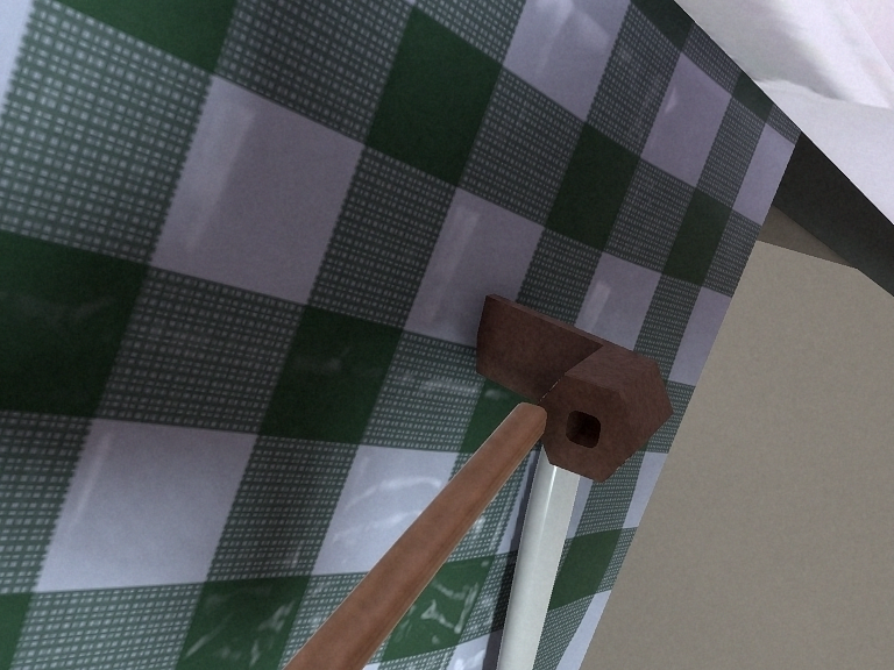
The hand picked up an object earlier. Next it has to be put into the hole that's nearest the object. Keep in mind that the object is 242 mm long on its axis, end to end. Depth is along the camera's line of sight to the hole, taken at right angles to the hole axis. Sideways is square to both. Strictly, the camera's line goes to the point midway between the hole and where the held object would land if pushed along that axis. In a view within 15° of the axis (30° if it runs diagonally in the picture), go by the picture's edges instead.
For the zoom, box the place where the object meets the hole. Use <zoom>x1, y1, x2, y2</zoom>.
<zoom>410, 310, 630, 530</zoom>
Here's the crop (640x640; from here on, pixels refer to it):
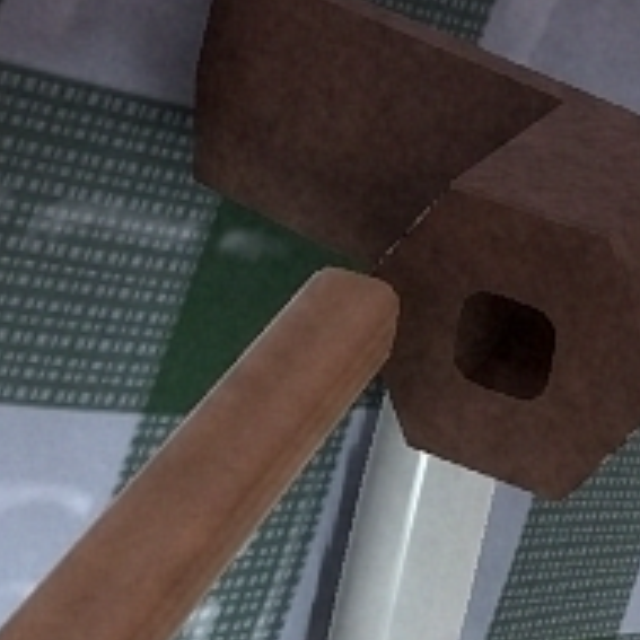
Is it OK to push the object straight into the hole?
Not yet. Swing the object's rear end 7° toward the top of the picture and 5° to the far side, pivoting on its leading end. Move the object 7.7 mm toward the bottom of the picture and 3.5 mm to the near side. Then push it straight in.
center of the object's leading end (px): [356, 309]
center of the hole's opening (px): [504, 345]
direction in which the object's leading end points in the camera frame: [0.39, -0.30, 0.87]
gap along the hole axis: 5.6 mm
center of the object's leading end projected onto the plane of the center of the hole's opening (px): [393, 281]
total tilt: 8°
